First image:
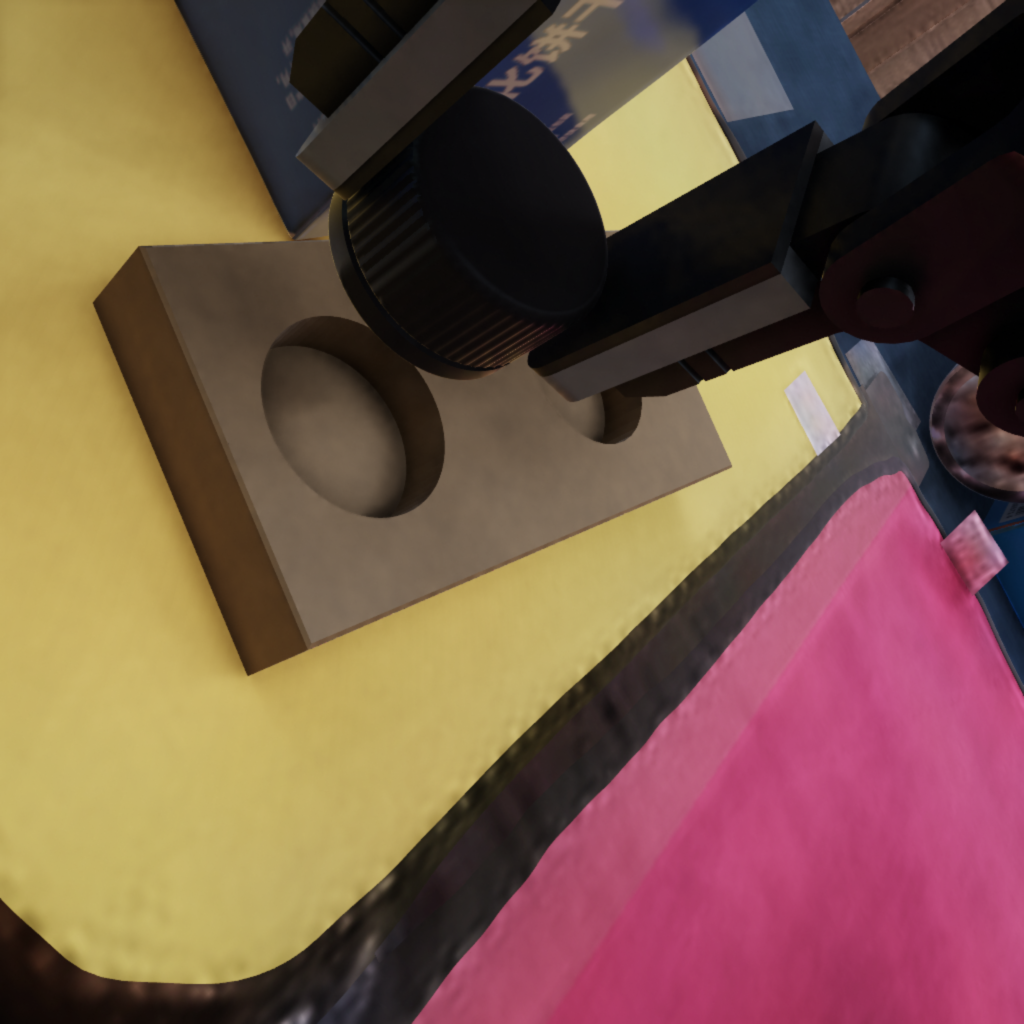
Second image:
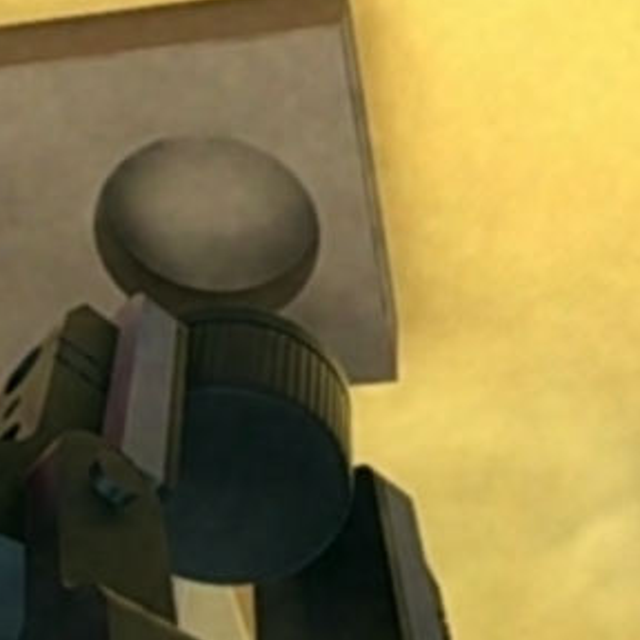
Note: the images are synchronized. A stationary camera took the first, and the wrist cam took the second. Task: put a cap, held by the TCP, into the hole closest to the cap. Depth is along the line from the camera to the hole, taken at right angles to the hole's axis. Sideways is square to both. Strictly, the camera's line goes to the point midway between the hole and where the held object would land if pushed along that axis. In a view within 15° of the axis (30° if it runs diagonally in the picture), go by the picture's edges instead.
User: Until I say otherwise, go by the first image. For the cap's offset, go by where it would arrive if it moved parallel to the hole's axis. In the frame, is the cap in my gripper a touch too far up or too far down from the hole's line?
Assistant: up

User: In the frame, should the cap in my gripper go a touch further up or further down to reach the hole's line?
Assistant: down

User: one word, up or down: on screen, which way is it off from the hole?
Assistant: up

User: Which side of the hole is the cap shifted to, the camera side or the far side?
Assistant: The camera side, 2.0 mm.

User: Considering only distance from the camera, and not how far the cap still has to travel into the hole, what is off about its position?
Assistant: It is too close to the camera

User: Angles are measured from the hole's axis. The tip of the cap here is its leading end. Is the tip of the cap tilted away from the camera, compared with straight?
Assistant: Yes

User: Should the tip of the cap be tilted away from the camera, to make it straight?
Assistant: No

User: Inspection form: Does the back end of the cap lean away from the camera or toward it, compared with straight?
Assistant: The back end leans 3° toward the camera.
